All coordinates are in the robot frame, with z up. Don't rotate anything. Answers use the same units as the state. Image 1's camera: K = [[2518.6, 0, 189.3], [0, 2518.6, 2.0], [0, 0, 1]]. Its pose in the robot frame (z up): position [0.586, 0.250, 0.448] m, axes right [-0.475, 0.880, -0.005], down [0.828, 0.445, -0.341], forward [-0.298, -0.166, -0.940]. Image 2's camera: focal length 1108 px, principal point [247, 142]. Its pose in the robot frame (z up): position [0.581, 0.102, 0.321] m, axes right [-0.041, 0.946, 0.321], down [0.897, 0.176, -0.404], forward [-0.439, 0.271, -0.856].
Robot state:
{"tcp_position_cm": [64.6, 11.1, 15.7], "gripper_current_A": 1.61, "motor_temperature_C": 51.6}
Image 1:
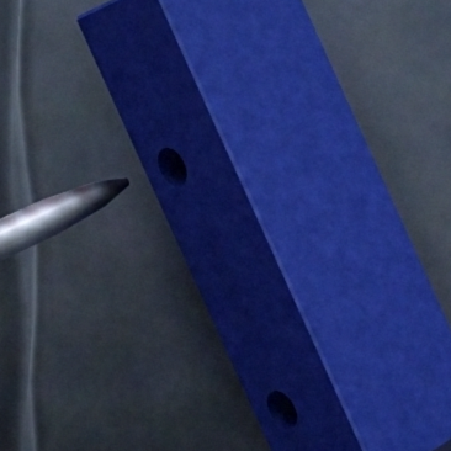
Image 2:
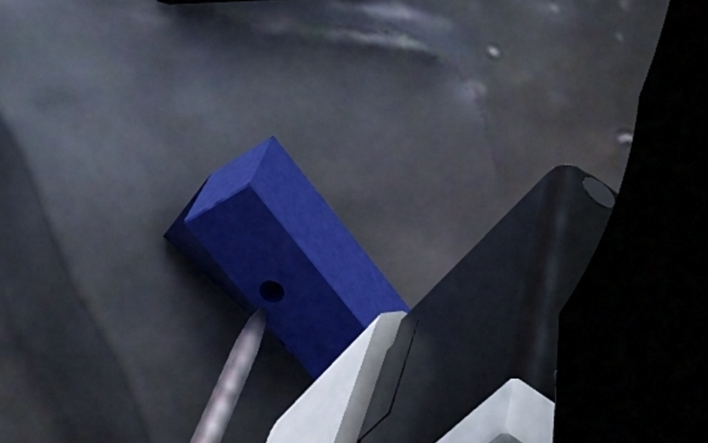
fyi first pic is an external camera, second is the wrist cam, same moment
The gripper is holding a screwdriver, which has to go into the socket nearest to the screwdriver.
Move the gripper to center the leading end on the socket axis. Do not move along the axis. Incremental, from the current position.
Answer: [0.1, 0.0, -0.1]
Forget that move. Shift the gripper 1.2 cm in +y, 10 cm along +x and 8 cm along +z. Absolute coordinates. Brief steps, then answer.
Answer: Now at [64.6, 11.1, 15.7]
Move by [10.0, 1.2, 8.0]
x: 64.6 + 10.0 = 74.6
y: 11.1 + 1.2 = 12.3
z: 15.7 + 8.0 = 23.7
Answer: [74.6, 12.3, 23.7]
